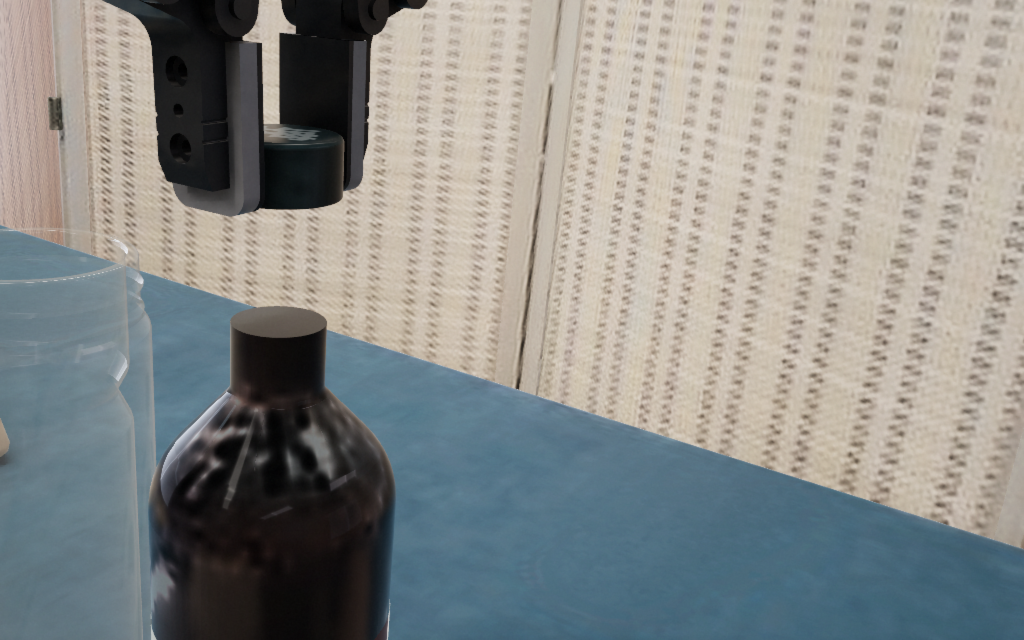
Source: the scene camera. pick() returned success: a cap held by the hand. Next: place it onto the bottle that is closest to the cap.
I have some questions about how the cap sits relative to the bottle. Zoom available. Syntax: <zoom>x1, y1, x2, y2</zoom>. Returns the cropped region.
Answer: <zoom>110, 50, 450, 390</zoom>
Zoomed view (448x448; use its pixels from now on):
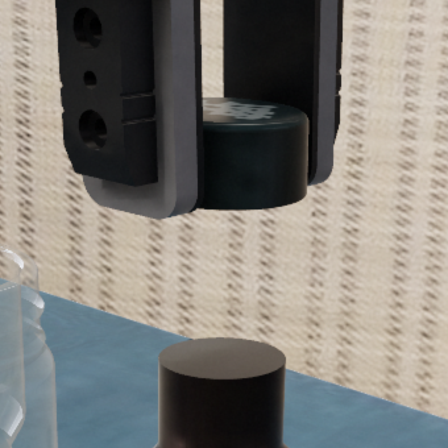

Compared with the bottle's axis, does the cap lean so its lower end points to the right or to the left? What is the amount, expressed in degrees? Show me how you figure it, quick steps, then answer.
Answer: Lower end at [224, 191]
10 mm back along its center line: [224, 137]
If it were straight, that would be at [225, 137]
The difference has a component of 0.8 px to the left
At about 5.7 px/mm, that's 0.8 / 5.7 = 0.1 mm
Its back end leans asin(0.1 / 10) = 1° that way, so its lower end points to the right
So: right, 1°

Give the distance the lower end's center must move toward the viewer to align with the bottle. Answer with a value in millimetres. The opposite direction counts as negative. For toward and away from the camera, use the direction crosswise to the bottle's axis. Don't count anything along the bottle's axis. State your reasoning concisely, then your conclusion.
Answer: Lower end at [224, 191], bottle at [222, 357]
Gap along the axis ≈ 33.2 mm
Pushed straight on, it lands at [222, 361]
Its miss has a component of 4.0 px toward the viewer
Scale that way ≈ 1.75 px/mm
Offset = 4.0 / 1.75 = 2.3 mm
So: -2.3
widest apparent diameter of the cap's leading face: 167 px
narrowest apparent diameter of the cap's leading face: 37 px
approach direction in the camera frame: [-0.09, 0.94, 0.32]
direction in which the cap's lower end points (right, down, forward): [-0.08, 0.94, 0.34]
